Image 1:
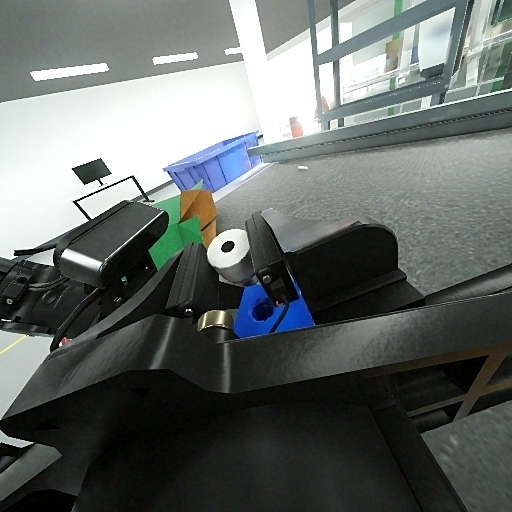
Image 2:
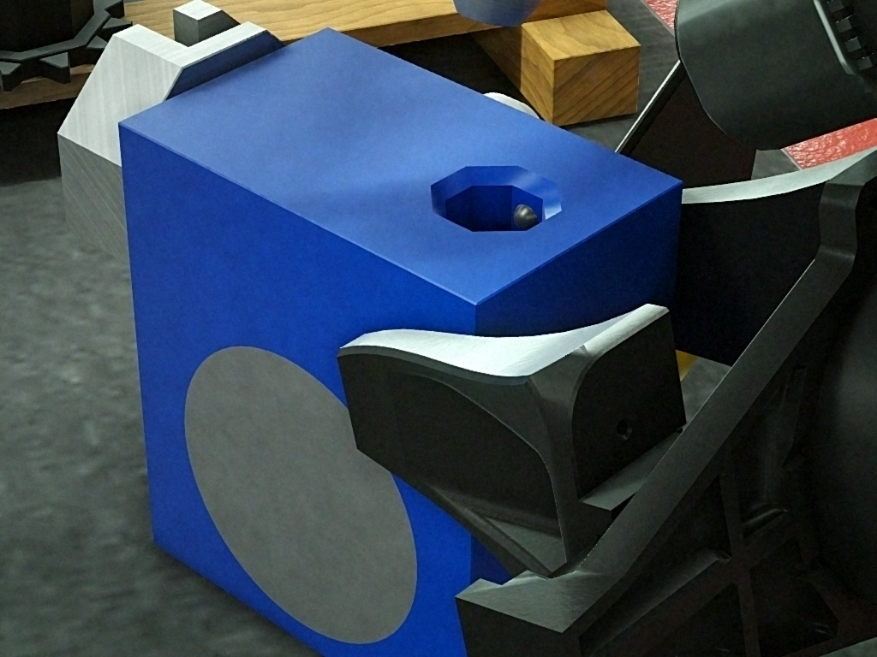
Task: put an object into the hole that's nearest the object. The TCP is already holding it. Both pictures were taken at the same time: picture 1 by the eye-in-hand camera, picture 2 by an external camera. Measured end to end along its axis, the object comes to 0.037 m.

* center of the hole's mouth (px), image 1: [261, 309]
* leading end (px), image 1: [251, 279]
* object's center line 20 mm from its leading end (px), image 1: [239, 263]
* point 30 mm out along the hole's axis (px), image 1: [249, 282]
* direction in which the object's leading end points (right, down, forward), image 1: [0.32, 0.56, 0.77]
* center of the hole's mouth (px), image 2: [496, 198]
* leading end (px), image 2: [489, 17]
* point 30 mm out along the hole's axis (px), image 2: [498, 40]
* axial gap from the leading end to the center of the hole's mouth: 33.1 mm
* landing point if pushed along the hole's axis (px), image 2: [486, 192]
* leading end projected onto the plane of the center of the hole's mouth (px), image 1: [264, 309]
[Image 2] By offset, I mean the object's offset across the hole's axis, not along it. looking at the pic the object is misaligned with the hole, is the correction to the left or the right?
to the right
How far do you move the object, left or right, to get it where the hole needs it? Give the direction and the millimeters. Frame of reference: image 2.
1.6 mm right
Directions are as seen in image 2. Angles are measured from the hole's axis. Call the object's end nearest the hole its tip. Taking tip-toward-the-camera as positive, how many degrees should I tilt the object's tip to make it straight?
-14 degrees
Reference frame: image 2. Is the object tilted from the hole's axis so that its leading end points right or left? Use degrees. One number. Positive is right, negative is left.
-10
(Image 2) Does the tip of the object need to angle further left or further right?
Further right
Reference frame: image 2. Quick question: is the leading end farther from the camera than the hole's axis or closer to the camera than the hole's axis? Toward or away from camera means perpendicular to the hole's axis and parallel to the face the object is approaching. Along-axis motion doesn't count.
farther
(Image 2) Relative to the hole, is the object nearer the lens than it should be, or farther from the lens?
Farther
